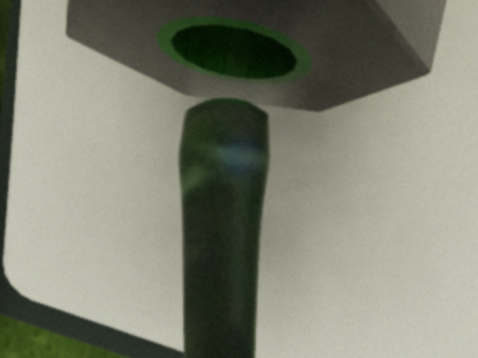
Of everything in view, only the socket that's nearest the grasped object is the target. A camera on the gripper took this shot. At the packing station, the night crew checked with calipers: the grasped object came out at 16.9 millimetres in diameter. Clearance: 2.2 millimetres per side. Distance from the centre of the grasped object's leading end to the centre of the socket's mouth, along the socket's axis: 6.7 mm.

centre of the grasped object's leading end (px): (225, 103)
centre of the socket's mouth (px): (233, 55)
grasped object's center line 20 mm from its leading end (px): (222, 213)
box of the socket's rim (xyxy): [172, 24, 297, 78]
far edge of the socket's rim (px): (229, 76)
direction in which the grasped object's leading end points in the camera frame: [0.02, -0.99, -0.13]
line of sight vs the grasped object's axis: 77 degrees
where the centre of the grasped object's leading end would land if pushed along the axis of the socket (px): (232, 66)
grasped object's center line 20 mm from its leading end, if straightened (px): (206, 211)
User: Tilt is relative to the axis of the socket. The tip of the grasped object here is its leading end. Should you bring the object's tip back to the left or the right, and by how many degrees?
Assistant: The right, 9°
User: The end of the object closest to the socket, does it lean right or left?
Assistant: It leans left.
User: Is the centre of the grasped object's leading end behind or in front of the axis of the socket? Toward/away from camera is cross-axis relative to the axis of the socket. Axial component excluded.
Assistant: behind
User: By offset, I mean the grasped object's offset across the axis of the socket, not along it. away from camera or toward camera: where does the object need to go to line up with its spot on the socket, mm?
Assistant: toward camera, 5.4 mm
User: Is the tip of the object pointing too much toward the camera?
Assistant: Yes
